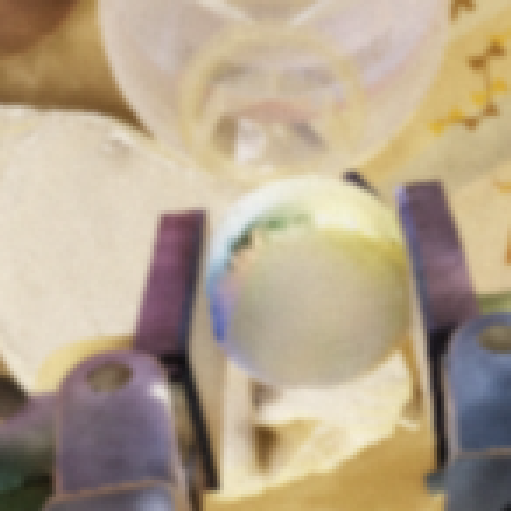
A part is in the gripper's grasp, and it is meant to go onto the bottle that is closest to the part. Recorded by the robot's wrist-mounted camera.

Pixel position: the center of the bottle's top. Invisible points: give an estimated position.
[272, 157]
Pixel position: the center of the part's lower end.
[308, 268]
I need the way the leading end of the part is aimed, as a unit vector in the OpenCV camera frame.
[0.00, -0.45, 0.89]
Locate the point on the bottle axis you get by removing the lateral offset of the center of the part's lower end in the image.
[270, 232]
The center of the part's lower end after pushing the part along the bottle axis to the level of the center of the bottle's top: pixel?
[307, 191]
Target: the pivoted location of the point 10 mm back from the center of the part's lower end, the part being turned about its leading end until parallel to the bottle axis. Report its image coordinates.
[309, 319]
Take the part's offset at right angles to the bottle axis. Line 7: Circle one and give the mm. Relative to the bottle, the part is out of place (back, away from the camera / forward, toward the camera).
Back, away from the camera, 7 mm
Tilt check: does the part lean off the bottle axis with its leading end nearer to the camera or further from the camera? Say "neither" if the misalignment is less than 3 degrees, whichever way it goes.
further
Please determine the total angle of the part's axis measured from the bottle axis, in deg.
11 degrees
